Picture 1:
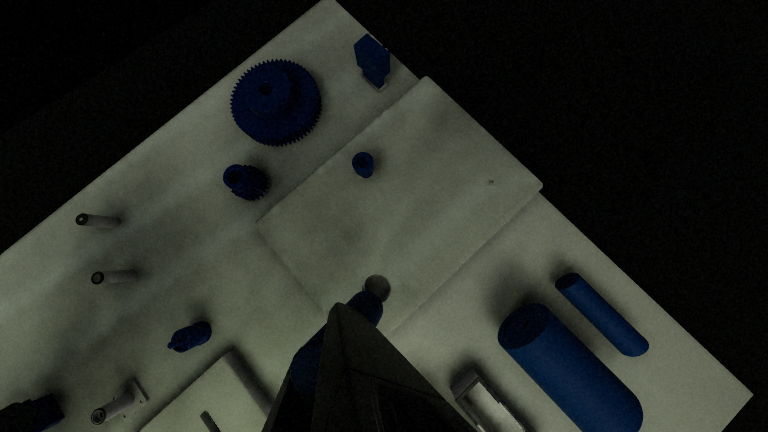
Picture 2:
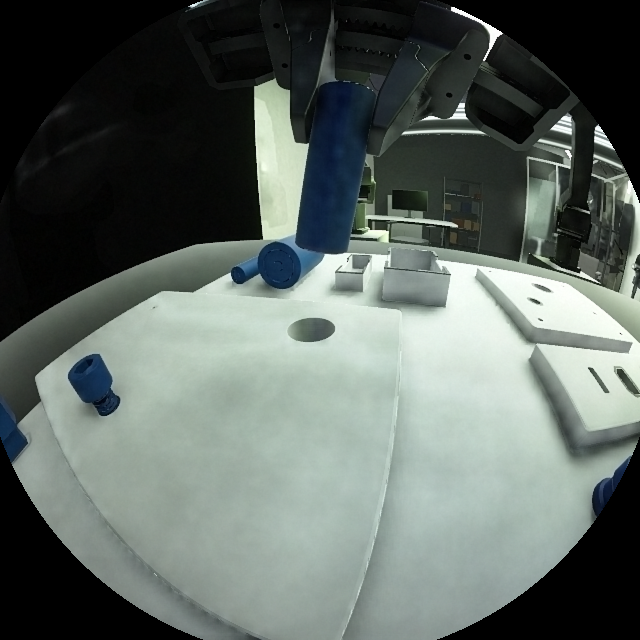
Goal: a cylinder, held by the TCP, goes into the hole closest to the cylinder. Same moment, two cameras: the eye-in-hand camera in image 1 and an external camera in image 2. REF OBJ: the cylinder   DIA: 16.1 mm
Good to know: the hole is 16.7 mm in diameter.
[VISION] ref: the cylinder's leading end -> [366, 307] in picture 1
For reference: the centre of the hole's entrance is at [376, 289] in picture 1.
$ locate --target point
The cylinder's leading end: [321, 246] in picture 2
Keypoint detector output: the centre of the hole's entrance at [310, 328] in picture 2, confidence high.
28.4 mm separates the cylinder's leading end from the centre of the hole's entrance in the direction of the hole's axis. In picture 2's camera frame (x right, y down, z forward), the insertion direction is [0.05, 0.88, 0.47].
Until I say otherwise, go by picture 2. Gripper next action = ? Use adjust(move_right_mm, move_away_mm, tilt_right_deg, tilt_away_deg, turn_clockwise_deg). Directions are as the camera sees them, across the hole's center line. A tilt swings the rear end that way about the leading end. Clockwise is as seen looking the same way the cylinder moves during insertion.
adjust(-4.9, 0.4, -11, 5, 0)
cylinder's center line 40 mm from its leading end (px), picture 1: [330, 356]
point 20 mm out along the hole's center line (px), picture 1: [373, 295]
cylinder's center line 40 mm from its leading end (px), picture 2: [343, 118]
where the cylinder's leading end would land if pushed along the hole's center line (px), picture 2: [324, 328]
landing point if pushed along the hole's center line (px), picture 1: [371, 296]
